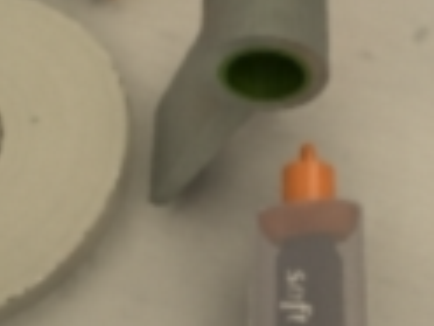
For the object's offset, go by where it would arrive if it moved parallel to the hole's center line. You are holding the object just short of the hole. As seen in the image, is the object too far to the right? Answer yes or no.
Yes
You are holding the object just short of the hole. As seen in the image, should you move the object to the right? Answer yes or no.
No
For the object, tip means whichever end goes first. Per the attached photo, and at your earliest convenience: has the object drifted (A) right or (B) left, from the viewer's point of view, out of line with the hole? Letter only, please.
A
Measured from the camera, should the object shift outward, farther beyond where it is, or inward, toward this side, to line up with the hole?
Inward
